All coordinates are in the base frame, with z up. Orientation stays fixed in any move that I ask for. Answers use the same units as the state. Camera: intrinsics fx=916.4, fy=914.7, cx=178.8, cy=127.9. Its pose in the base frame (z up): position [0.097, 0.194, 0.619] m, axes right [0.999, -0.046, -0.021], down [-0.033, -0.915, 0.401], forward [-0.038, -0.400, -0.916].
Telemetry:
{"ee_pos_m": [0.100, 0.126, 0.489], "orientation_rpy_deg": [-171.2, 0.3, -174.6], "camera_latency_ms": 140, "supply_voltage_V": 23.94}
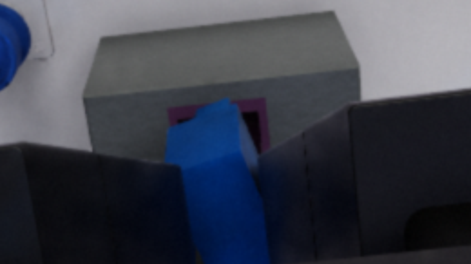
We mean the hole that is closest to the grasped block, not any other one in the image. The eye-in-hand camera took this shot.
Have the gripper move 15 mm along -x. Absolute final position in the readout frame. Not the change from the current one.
[0.085, 0.126, 0.489]
